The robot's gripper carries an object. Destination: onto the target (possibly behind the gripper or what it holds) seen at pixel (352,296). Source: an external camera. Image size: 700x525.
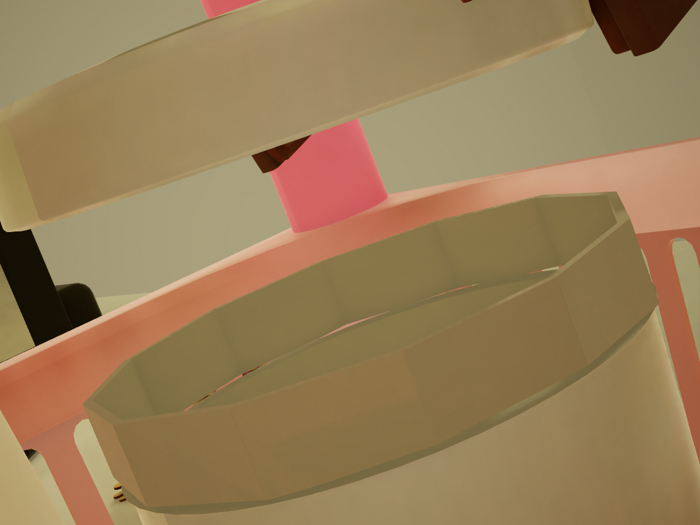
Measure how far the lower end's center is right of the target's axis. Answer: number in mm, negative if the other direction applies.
1.1
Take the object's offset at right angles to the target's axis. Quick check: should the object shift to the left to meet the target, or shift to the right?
It should shift to the left.
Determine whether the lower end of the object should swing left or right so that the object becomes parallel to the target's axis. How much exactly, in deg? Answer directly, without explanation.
2 degrees right
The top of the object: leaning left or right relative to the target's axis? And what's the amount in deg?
2 degrees right
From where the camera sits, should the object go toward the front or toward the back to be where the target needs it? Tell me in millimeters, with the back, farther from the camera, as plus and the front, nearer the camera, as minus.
-8.2 mm
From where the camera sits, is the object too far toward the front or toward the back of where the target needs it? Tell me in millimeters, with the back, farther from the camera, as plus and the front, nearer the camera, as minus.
+8.2 mm
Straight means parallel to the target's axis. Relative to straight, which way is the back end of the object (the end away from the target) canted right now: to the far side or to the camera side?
Far side
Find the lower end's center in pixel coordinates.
(299, 135)
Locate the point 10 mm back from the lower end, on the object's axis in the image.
(276, 69)
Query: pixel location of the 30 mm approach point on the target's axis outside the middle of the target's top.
(276, 97)
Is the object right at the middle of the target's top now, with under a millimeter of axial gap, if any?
no
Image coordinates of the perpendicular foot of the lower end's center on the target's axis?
(293, 141)
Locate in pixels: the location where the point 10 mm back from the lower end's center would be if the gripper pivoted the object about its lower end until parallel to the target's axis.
(274, 70)
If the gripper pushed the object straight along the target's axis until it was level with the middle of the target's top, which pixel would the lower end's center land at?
(356, 283)
